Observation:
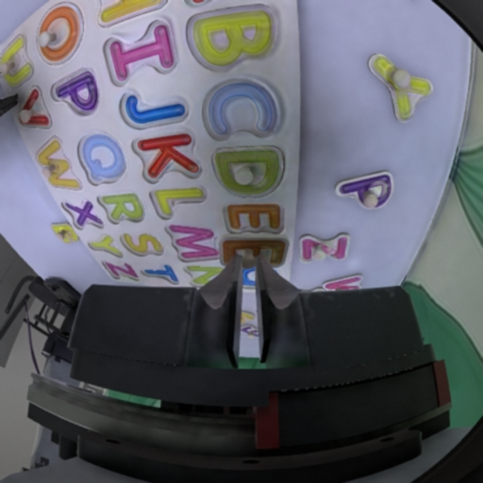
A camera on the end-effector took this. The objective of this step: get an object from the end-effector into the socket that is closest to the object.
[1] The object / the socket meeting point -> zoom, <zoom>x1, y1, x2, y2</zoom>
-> <zoom>200, 180, 340, 320</zoom>
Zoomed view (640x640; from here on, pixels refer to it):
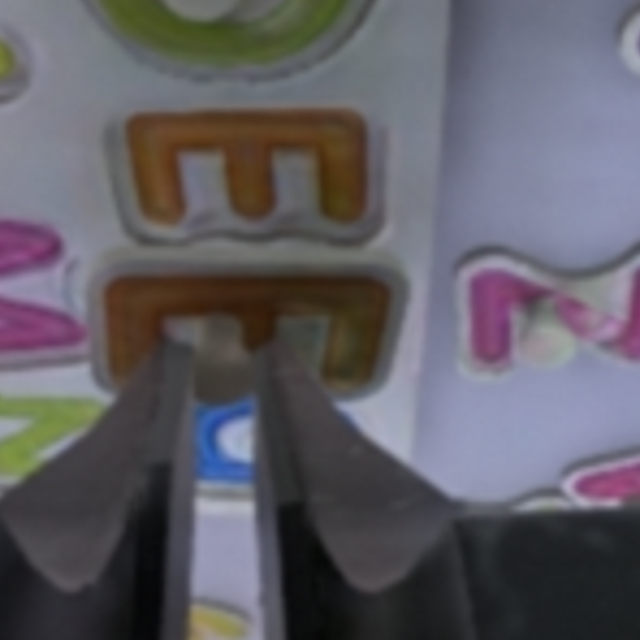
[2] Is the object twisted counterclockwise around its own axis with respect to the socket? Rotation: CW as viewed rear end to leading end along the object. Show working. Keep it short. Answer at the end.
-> Across its leading end, its midline runs from [89, 320] to [397, 323]
Matched to the socket, that would run from [92, 334] to [399, 308]
So it's rolled about 8° clockwise
Final answer: no
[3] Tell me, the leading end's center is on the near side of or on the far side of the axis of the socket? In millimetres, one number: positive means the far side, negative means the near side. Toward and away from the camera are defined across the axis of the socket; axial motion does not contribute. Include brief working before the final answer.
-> Leading end at [244, 322], socket at [247, 181]
Gap along the axis ≈ 31.1 mm
Pushed straight in, it lands at [258, 179]
Its miss has a component of 3.0 px to the near side
Scale that way ≈ 4.55 px/mm
Offset = 3.0 / 4.55 = 0.7 mm
Final answer: -0.7
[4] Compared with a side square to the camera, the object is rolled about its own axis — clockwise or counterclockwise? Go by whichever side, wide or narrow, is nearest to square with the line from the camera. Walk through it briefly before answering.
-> Across its leading end, its midline runs from [89, 320] to [397, 323]
Square to the camera, that would run from [90, 327] to [399, 316]
So it's rolled about 4° clockwise
Final answer: clockwise
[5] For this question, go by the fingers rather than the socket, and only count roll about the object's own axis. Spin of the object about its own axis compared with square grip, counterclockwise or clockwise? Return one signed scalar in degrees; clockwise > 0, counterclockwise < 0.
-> 2
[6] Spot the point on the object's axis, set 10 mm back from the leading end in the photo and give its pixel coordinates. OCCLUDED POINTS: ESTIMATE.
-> [246, 376]
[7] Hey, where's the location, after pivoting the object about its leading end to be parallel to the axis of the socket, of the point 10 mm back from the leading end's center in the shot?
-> [239, 376]
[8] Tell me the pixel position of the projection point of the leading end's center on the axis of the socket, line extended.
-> [231, 323]
